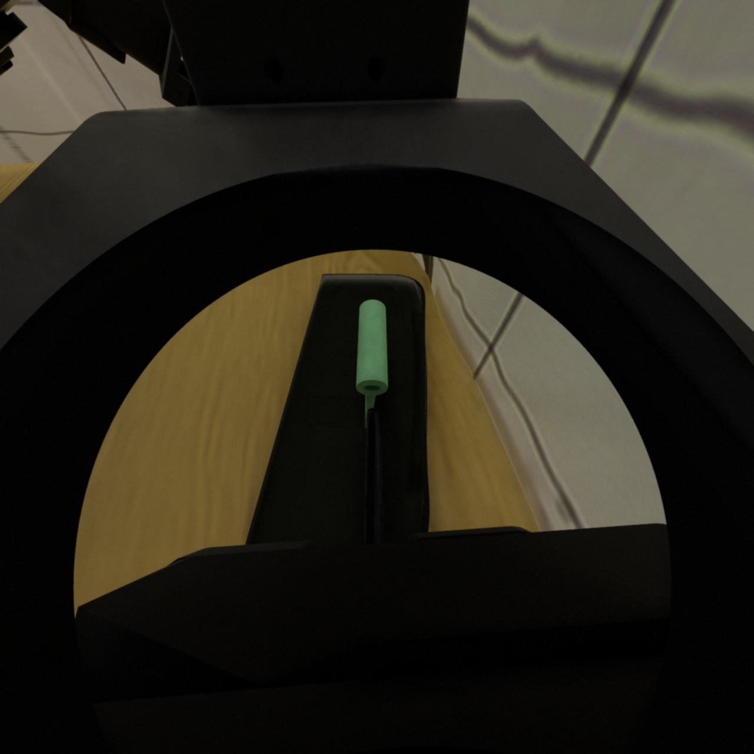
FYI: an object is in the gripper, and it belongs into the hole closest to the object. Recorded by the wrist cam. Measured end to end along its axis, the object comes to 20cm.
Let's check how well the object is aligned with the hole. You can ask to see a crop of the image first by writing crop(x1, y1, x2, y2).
crop(300, 370, 430, 500)
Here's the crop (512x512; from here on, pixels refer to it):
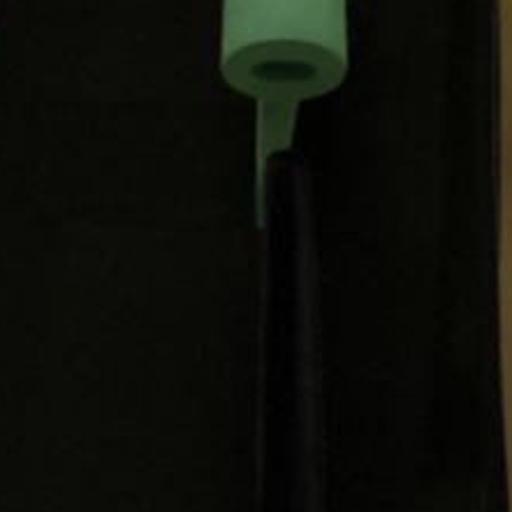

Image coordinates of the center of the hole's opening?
(284, 71)

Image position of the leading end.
(286, 149)

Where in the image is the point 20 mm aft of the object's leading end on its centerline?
(286, 350)

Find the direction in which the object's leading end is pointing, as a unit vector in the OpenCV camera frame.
[-0.01, -0.95, 0.30]

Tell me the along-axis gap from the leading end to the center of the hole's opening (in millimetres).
8.5

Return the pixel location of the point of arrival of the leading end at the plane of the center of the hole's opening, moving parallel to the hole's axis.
(286, 78)

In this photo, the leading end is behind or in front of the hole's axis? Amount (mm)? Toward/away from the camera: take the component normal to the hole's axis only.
1.6 mm behind

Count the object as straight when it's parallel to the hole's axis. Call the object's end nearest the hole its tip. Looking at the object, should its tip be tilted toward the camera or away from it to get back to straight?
away

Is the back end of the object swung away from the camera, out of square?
Yes
